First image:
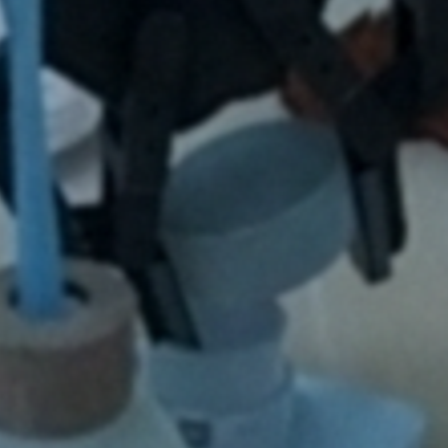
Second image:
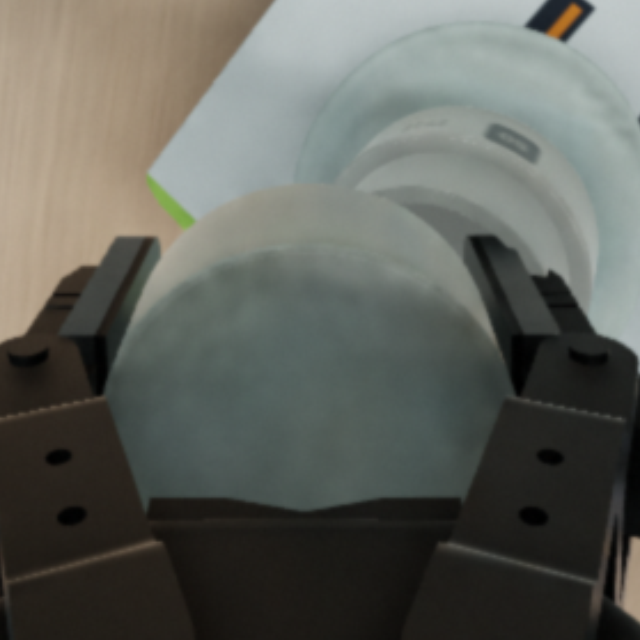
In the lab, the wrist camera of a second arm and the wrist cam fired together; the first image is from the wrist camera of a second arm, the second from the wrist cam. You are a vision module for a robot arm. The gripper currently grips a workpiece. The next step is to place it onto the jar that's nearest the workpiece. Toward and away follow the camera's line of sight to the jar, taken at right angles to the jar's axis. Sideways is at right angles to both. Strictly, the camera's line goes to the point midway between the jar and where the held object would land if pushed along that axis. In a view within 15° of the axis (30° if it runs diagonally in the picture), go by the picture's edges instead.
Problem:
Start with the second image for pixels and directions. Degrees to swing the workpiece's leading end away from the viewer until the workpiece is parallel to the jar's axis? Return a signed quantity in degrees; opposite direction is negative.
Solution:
-10
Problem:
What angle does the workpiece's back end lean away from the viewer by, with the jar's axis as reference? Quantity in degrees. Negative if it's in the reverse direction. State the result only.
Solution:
-10
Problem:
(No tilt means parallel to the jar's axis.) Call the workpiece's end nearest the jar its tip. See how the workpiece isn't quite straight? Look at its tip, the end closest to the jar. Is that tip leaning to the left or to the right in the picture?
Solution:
Left
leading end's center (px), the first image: (261, 245)
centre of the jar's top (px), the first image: (214, 317)
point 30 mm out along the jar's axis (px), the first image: (221, 222)
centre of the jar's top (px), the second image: (423, 314)
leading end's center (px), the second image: (310, 356)
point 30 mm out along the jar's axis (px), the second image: (373, 413)
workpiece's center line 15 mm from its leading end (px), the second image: (309, 413)
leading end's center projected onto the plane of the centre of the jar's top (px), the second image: (355, 290)
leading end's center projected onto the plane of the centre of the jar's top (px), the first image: (254, 316)
